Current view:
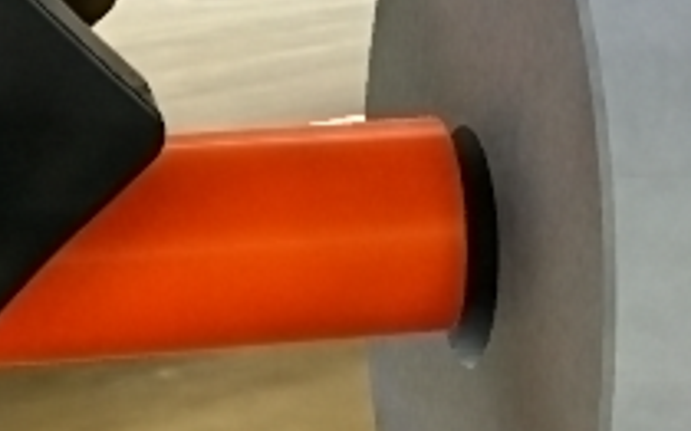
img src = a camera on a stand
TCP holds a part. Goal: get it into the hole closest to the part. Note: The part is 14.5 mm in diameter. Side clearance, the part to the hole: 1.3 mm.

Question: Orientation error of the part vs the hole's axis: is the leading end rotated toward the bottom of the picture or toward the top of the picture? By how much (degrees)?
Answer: 2° up
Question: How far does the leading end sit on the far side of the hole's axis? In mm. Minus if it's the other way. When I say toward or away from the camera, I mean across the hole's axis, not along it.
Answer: -7.8
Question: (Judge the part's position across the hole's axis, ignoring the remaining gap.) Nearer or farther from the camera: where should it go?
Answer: farther
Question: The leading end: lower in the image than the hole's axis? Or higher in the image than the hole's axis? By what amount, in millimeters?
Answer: 1.6 mm higher
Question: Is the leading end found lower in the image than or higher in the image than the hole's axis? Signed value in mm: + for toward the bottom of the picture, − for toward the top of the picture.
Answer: -1.6
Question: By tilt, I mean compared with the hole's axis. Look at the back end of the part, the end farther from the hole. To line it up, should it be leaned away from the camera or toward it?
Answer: Toward it
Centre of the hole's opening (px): [464, 245]
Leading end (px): [444, 223]
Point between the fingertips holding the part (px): [15, 156]
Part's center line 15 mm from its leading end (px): [224, 239]
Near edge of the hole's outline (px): [498, 244]
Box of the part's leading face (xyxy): [421, 117, 468, 329]
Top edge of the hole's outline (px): [461, 125]
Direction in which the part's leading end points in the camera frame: [0.96, -0.04, 0.28]
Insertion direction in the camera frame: [0.94, 0.00, 0.33]
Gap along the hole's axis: 3.6 mm
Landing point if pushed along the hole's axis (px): [495, 221]
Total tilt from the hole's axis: 4°
